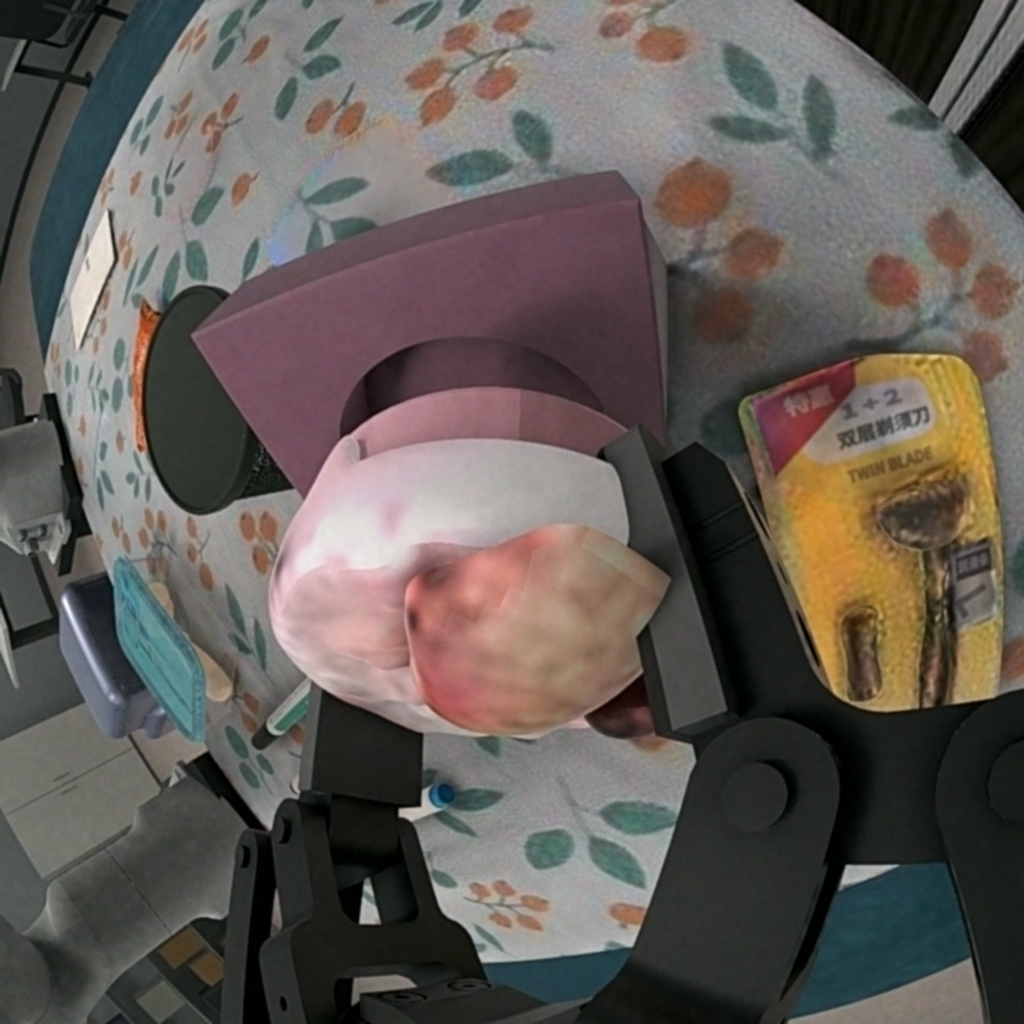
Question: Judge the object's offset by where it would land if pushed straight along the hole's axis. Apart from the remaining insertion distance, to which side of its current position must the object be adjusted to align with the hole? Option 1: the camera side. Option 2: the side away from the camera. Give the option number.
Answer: 2

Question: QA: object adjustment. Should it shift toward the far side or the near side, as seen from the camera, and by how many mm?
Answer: Far side, 17.1 mm

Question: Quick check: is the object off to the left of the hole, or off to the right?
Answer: It's off to the right.

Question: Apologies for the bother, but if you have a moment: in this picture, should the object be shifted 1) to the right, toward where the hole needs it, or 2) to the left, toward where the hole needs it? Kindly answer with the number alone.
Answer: 2

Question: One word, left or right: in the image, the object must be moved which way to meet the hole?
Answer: left
